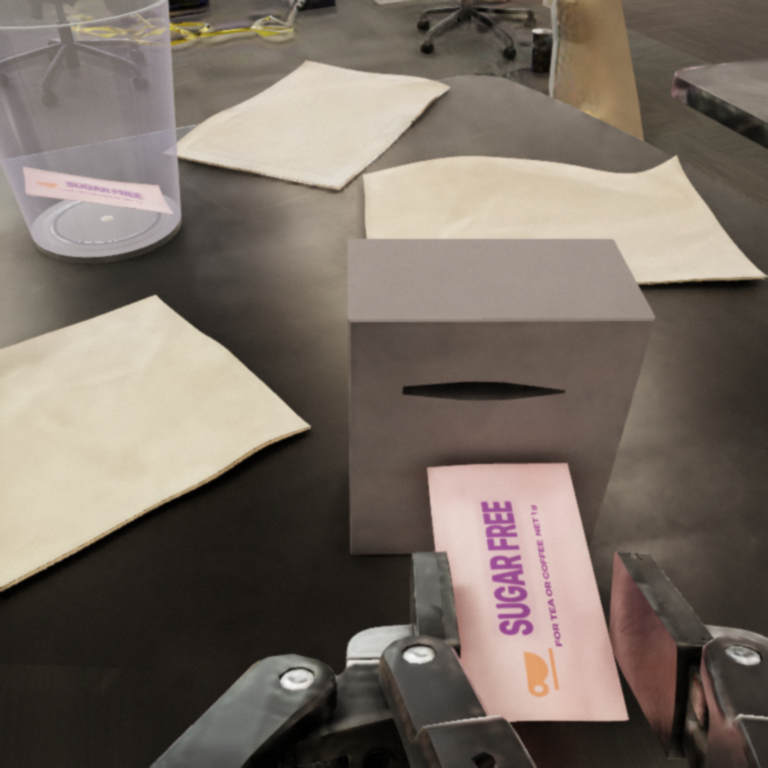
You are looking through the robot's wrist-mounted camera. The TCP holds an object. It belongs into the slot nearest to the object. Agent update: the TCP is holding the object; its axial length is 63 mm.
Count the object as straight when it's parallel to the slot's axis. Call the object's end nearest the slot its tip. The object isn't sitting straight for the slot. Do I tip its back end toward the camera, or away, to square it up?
Toward
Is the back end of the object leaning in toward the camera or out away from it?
away
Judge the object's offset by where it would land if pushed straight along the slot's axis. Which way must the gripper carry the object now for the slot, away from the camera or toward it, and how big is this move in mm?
Toward the camera, 22.3 mm.
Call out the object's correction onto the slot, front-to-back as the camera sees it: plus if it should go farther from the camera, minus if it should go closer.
-22.3 mm
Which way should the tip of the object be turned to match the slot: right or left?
Left
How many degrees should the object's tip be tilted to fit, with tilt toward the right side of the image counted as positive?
-2°
